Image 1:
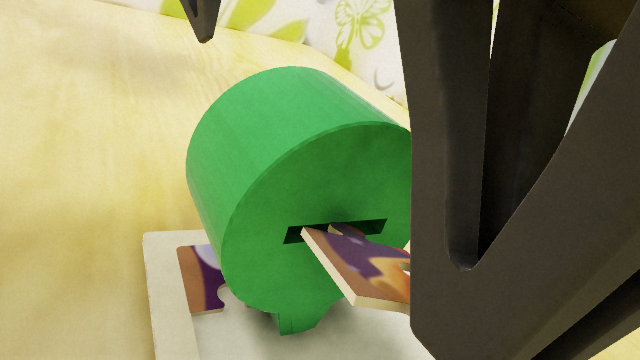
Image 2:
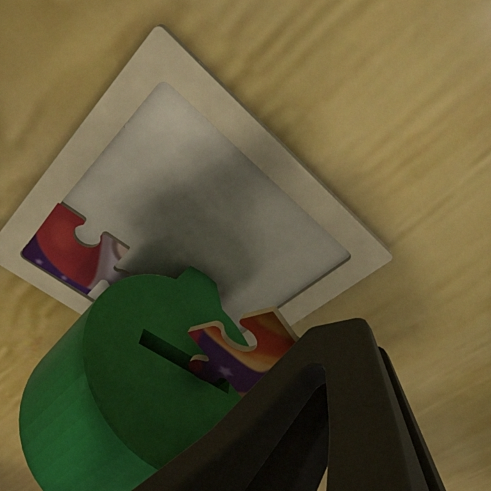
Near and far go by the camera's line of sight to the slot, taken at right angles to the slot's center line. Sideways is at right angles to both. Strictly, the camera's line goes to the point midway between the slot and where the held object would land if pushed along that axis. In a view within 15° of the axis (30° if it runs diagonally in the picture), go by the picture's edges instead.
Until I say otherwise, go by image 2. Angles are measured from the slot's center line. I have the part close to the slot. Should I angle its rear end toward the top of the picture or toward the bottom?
Top
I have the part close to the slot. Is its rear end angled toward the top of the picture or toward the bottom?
Bottom
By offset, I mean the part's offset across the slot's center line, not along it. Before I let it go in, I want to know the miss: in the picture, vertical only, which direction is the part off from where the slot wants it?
Down
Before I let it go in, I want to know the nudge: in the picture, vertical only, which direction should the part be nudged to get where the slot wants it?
Up
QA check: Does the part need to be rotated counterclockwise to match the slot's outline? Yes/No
Yes
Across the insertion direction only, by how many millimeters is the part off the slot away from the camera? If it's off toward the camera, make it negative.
-1 mm
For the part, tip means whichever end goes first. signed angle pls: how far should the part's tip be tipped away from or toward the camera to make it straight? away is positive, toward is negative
-7°
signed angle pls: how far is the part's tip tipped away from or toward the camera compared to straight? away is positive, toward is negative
+7°
